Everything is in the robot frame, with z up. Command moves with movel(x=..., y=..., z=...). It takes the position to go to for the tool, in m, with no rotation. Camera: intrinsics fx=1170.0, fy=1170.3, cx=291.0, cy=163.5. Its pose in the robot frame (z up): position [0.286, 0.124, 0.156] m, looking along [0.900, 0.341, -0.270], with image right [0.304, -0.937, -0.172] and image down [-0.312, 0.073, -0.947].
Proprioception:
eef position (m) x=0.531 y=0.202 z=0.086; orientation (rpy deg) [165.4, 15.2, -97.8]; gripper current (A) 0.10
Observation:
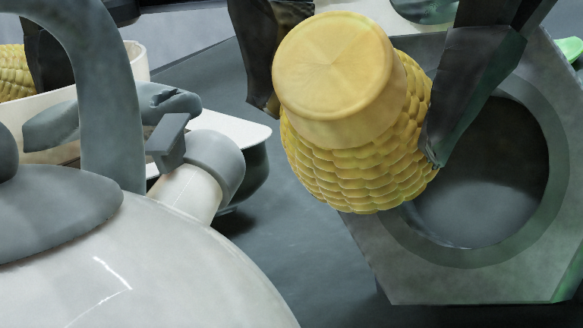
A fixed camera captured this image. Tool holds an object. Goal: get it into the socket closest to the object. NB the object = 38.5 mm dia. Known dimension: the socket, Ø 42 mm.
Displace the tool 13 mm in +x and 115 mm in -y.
movel(x=0.544, y=0.087, z=0.086)
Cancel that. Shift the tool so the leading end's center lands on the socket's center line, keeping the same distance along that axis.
movel(x=0.529, y=0.184, z=0.081)
